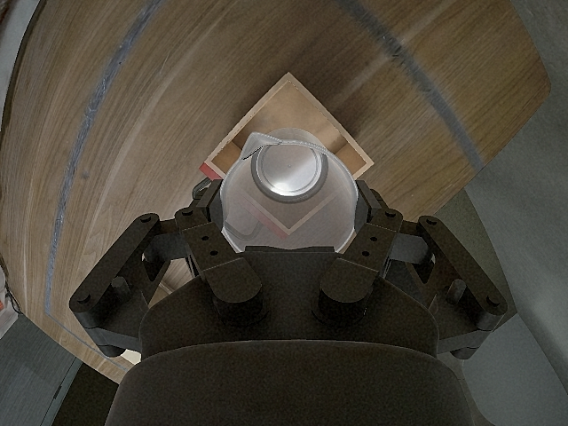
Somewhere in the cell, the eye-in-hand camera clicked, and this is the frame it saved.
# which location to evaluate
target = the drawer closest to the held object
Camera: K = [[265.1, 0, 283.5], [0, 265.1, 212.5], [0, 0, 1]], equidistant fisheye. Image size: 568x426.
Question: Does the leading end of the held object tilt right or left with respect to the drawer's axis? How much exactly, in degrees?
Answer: 0 degrees
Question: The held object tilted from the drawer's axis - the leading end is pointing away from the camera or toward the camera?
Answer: Away
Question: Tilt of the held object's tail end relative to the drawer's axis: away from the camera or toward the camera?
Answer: Toward
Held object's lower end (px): (289, 165)
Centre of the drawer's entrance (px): (288, 160)
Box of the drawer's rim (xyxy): [210, 79, 367, 229]
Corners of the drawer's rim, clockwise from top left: (287, 79), (367, 163), (288, 229), (210, 161)
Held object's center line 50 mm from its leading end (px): (289, 183)
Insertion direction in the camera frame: [0.03, -0.47, 0.88]
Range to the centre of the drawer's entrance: 23.9 cm
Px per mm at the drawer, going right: 1.1
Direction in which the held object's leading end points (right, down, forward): [0.02, -0.42, 0.91]
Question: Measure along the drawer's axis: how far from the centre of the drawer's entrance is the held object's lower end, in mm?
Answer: Hard to tell at this size: about 3 to 28 mm. A closer look would help.
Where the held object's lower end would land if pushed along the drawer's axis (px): (289, 161)
